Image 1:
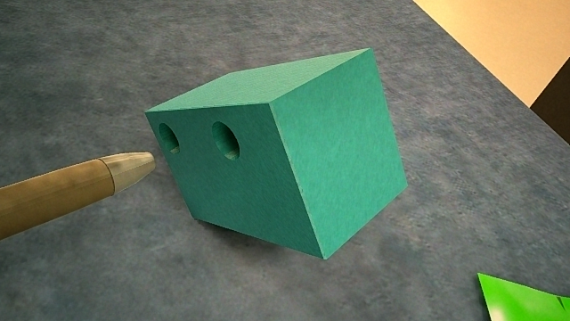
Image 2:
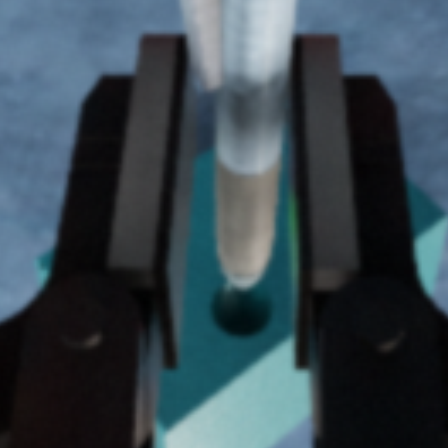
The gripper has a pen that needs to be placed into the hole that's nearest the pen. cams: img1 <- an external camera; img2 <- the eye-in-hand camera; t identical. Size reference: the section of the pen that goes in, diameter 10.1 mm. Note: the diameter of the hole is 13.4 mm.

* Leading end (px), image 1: [151, 160]
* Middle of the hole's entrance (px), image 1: [225, 141]
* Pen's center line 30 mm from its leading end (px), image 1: [32, 202]
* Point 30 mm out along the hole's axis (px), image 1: [141, 188]
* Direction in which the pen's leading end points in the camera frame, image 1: [0.65, -0.31, 0.69]
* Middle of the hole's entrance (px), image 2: [242, 307]
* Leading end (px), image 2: [242, 277]
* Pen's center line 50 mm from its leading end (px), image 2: [248, 160]
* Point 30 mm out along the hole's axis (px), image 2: [243, 224]
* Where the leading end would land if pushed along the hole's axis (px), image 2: [241, 347]
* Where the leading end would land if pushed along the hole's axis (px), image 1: [227, 120]
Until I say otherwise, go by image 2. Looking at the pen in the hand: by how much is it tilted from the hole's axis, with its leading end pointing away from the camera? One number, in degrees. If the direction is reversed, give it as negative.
12
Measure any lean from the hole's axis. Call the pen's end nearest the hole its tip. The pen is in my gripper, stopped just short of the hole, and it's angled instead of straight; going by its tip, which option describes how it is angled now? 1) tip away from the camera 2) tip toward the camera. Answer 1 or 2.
1
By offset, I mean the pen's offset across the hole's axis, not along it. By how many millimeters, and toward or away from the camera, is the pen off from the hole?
9 mm toward the camera.
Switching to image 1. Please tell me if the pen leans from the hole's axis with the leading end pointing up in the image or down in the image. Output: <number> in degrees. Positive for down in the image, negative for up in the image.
7
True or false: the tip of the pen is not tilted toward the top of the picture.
True
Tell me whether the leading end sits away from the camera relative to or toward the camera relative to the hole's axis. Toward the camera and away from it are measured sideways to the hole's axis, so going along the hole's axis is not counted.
Toward
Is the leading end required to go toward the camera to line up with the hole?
No
